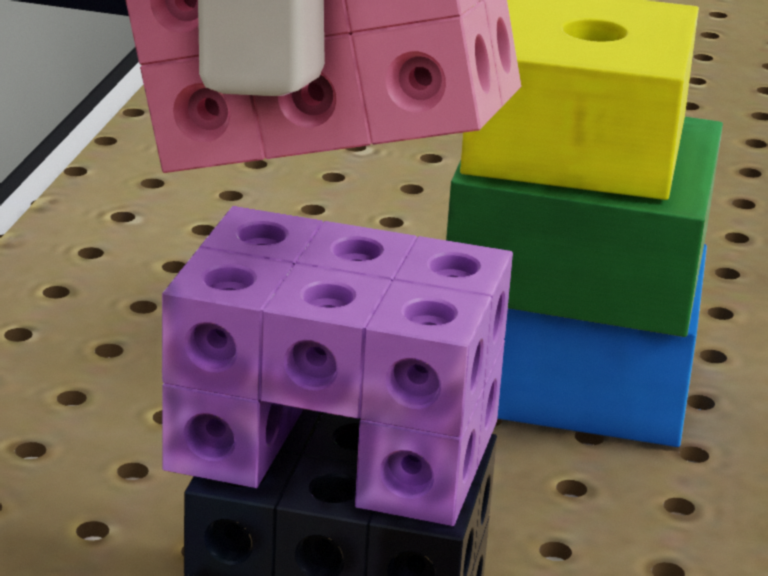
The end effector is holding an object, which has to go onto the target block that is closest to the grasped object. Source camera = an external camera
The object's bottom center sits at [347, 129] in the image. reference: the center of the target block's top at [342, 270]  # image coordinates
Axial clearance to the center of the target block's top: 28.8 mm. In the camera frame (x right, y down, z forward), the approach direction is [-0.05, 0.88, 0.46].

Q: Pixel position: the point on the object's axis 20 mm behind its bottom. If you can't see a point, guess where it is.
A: [327, 24]

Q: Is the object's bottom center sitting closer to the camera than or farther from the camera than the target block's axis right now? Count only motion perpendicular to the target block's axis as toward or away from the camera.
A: Farther

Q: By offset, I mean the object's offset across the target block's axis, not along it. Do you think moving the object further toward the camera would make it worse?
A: No

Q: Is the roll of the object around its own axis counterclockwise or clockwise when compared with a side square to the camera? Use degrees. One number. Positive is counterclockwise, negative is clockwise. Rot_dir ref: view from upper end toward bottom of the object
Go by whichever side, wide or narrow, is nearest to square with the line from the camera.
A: -17.0

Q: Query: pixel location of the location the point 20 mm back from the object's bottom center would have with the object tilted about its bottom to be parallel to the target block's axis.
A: [351, 28]

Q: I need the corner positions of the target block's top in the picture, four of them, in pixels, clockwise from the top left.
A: [230, 203], [515, 250], [470, 346], [159, 292]

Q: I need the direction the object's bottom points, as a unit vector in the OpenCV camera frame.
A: [0.18, 0.95, 0.24]

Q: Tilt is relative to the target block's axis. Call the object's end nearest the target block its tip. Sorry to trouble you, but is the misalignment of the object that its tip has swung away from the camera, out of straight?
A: No

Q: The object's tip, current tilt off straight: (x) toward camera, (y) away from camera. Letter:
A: x

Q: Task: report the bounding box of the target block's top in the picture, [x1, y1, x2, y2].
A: [159, 203, 515, 346]

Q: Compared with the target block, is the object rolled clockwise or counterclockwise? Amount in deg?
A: Counterclockwise, 1.3°

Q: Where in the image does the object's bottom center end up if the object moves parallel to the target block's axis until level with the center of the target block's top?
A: [340, 266]

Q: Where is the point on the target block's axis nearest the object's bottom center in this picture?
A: [349, 133]

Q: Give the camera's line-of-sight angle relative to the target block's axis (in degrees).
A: 62.8°

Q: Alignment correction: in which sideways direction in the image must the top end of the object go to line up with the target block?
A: Right

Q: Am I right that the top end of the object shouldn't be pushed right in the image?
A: No
